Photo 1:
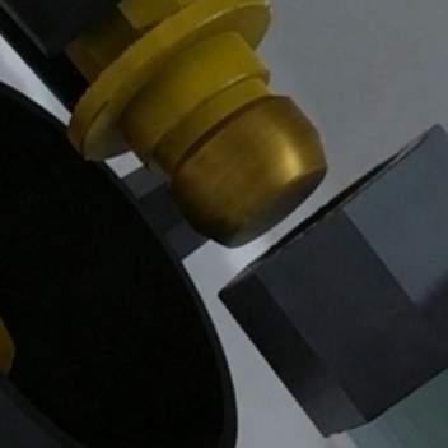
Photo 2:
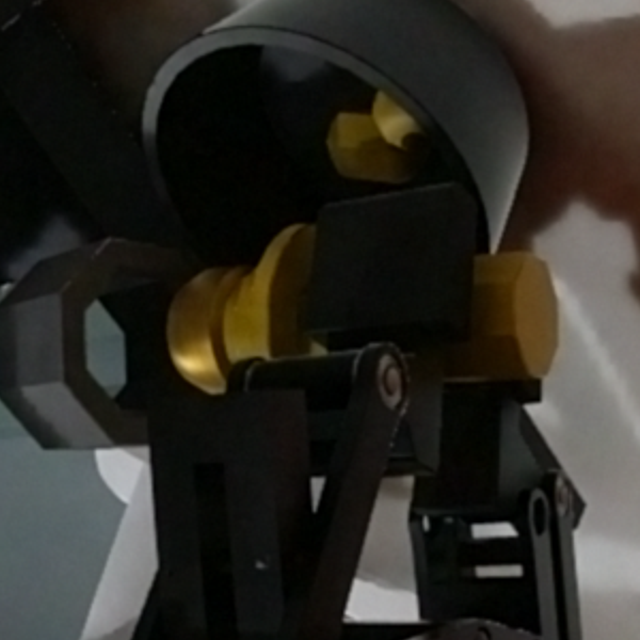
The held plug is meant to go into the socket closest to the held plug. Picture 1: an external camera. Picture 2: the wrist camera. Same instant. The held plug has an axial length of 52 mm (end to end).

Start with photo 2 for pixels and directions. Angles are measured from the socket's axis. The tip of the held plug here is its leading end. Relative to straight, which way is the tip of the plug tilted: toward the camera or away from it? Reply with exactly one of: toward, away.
toward
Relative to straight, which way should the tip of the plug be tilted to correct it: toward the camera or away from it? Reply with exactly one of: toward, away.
away
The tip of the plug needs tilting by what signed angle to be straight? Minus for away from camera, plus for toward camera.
-12°
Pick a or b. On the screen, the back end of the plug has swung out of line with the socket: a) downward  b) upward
a
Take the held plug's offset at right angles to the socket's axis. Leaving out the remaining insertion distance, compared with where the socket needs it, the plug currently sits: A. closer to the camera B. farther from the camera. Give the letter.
B
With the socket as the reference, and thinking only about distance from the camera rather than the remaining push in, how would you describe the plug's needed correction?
Closer to the camera
